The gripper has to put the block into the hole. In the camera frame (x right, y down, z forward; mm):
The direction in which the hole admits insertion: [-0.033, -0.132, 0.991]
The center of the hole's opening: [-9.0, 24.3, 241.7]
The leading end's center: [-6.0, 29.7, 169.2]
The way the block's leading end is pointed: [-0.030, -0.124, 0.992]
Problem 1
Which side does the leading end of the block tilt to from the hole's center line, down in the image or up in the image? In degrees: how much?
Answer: 0°
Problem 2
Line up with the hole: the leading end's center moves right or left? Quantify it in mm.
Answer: 0.6 mm left
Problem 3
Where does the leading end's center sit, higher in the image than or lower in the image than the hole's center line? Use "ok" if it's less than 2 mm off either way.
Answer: Higher
